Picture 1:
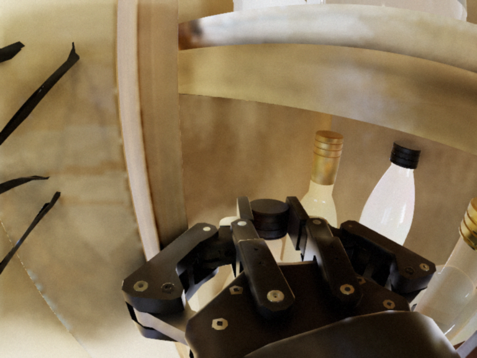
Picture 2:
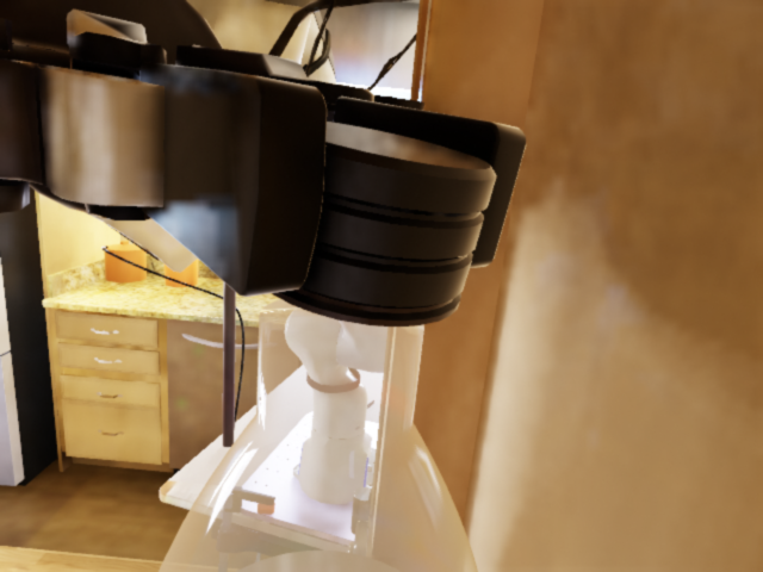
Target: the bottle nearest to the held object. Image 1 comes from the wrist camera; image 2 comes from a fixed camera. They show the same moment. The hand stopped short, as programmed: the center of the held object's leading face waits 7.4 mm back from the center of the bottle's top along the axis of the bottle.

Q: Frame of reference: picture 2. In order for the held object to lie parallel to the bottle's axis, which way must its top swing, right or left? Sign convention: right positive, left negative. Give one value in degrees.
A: -6
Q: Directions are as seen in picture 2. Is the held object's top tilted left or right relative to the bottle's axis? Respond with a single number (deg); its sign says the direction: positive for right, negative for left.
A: 6
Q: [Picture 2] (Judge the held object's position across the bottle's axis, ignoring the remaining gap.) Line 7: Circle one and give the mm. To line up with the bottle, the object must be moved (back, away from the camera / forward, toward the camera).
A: Back, away from the camera, 4 mm
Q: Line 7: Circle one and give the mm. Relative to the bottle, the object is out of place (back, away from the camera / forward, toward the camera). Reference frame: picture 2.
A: Forward, toward the camera, 4 mm
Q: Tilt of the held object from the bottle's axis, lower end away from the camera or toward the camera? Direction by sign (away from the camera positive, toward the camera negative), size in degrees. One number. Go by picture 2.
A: 8
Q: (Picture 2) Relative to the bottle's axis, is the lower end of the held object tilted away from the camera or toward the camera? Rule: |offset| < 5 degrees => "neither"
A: Away
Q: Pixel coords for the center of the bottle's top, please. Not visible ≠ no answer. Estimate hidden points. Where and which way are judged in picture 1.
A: (264, 242)
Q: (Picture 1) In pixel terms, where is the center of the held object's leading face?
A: (266, 230)
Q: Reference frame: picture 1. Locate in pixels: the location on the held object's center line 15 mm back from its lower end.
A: (268, 210)
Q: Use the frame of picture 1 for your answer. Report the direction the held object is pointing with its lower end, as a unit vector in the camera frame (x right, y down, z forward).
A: [-0.02, 0.97, 0.26]
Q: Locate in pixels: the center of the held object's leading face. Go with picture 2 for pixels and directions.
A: (356, 276)
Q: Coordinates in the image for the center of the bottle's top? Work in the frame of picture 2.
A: (343, 316)
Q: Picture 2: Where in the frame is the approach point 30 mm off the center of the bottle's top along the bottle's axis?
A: (358, 110)
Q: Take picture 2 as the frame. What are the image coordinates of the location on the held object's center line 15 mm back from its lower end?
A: (377, 171)
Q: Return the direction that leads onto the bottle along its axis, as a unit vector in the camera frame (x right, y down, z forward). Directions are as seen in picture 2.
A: [-0.09, 0.96, 0.25]
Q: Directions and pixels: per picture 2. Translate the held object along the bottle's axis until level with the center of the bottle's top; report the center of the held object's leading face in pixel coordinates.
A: (352, 325)
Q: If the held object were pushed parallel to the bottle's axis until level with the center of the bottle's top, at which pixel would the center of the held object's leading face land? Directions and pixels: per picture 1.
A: (265, 238)
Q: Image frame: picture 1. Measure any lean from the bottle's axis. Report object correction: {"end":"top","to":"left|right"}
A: {"end":"top","to":"right"}
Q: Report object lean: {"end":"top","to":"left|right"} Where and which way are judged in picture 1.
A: {"end":"top","to":"left"}
